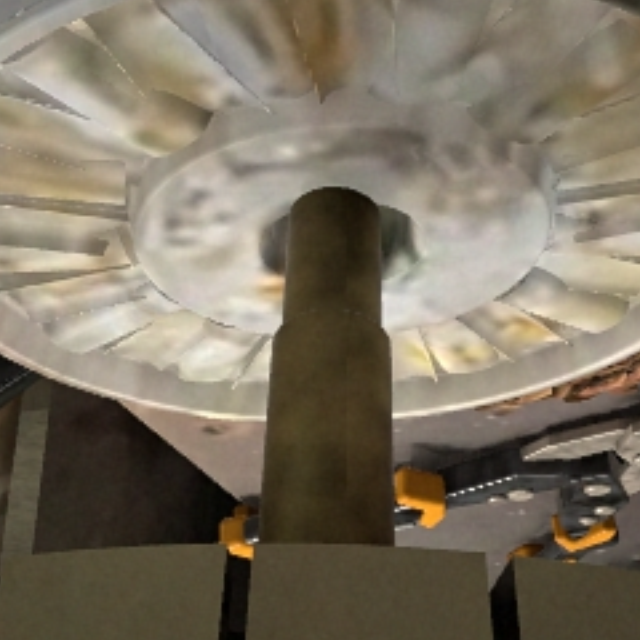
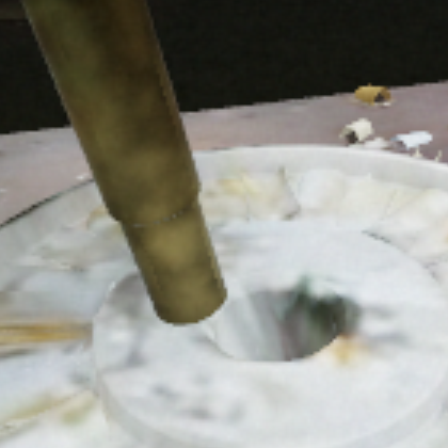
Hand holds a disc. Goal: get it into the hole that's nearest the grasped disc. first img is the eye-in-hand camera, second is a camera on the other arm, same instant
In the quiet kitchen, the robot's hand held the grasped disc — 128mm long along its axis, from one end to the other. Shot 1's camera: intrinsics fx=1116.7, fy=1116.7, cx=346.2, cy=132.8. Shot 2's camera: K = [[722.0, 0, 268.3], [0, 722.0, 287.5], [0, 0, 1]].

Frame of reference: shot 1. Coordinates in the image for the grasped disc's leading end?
[334, 216]
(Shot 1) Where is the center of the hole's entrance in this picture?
[343, 247]
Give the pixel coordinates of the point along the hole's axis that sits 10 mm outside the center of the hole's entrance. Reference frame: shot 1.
[345, 305]
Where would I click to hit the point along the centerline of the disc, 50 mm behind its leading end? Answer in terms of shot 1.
[326, 557]
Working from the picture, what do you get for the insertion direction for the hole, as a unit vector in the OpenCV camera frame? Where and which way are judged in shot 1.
[-0.04, -0.80, 0.59]
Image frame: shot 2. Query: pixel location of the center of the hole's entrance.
[273, 313]
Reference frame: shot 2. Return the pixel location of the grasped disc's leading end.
[191, 301]
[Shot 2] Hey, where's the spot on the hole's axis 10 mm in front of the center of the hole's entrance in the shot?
[271, 267]
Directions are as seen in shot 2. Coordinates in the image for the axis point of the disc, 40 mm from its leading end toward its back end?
[116, 90]
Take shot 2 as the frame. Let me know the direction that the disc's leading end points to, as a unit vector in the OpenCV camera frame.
[0.20, 0.76, 0.61]
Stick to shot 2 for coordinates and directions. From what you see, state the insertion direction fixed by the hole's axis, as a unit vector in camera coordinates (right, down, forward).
[0.04, 0.80, 0.59]
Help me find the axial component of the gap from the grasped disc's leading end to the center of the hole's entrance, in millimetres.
3 mm
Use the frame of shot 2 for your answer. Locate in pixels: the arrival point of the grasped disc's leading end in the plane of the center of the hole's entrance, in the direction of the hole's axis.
[193, 315]
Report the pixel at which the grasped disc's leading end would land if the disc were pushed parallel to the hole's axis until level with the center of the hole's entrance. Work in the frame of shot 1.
[334, 197]
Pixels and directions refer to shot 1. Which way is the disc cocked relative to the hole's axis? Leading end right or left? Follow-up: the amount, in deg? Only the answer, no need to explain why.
right, 3°
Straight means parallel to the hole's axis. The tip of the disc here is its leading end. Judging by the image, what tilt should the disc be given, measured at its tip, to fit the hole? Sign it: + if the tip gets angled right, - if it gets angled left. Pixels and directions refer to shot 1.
-3°
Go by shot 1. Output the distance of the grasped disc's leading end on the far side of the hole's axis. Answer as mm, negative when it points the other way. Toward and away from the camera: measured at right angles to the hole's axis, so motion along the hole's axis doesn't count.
-14
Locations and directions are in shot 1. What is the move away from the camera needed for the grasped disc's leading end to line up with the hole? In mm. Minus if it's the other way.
14
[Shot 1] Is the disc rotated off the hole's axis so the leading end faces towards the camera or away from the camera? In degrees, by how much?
away, 9°
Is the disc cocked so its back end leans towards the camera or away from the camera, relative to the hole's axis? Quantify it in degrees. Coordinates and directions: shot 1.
towards, 9°
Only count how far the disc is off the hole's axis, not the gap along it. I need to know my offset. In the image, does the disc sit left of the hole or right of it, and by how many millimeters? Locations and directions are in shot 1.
Left of it, 1 mm
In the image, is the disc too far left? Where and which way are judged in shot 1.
Yes
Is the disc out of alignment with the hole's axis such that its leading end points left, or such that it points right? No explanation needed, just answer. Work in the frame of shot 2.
right
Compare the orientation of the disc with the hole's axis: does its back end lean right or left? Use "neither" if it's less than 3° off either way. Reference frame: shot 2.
left
